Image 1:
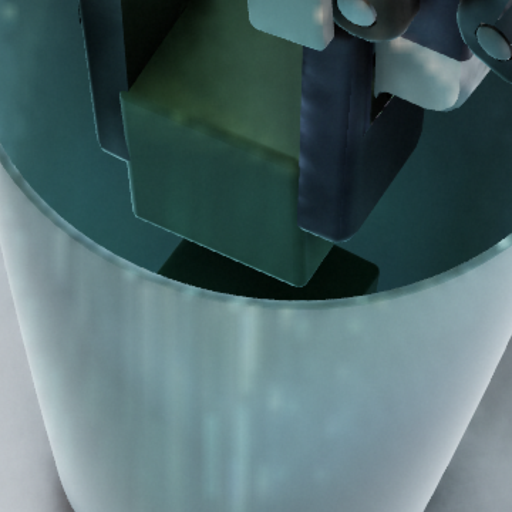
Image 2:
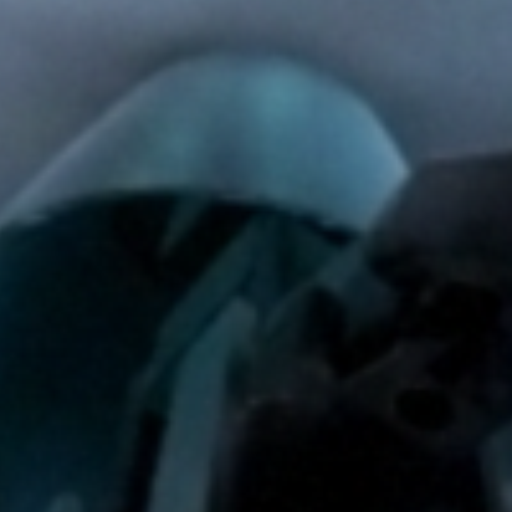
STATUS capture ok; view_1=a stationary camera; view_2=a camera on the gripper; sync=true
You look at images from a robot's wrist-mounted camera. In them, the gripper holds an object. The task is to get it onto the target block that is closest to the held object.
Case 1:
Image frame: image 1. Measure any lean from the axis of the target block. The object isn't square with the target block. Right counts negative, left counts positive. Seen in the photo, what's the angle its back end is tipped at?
6°

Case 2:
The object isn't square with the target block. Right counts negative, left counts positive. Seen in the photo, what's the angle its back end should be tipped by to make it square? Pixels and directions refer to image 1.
-6°

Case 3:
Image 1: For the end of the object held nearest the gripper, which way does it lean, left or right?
left

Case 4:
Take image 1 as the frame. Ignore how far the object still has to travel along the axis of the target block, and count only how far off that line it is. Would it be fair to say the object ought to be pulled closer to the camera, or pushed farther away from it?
pulled

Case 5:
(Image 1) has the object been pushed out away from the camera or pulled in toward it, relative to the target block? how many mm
pushed out away from the camera, 3.4 mm
